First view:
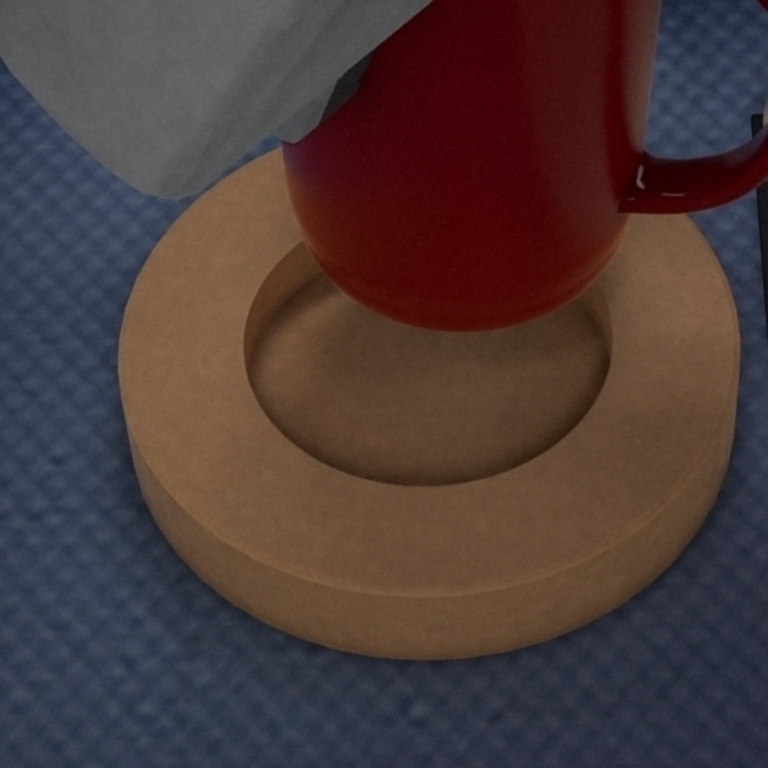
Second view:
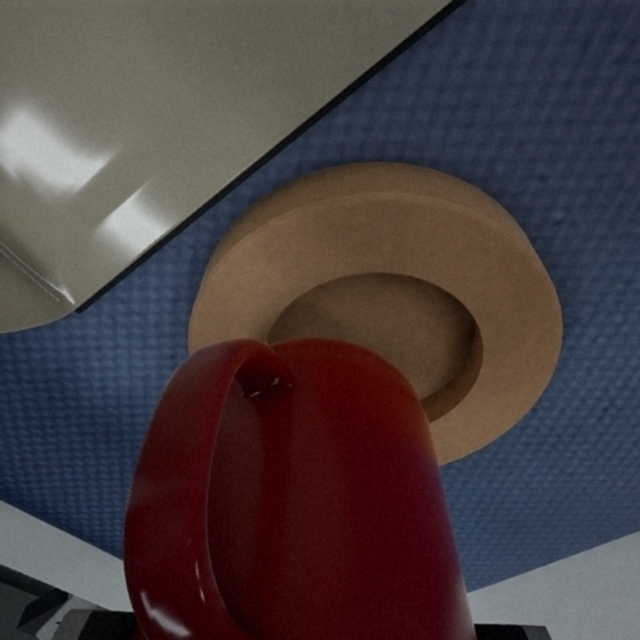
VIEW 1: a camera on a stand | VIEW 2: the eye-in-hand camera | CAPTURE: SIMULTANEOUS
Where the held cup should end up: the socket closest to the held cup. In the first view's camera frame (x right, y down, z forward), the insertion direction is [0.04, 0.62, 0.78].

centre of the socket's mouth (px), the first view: (427, 337)
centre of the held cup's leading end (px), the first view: (462, 208)
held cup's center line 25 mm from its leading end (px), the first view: (462, 116)
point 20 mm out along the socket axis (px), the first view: (424, 268)
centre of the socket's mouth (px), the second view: (372, 364)
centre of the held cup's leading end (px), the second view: (315, 415)
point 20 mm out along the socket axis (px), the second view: (376, 411)
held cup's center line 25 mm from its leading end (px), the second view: (313, 484)
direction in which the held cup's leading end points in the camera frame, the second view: [0.02, -0.59, 0.81]
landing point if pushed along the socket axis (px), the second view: (317, 376)
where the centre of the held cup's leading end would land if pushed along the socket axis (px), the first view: (464, 268)
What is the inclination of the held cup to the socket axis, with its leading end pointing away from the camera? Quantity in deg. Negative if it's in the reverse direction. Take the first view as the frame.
0.9
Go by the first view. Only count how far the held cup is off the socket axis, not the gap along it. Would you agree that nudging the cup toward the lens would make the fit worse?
No
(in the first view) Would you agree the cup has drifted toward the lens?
No
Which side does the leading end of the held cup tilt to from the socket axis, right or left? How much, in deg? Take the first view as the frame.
1.5° left
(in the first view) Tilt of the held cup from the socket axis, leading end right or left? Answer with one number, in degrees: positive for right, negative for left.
-1.5
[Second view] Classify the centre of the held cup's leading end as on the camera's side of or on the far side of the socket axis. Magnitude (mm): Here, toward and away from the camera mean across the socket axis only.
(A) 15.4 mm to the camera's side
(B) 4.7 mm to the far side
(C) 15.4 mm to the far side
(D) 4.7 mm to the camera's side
B
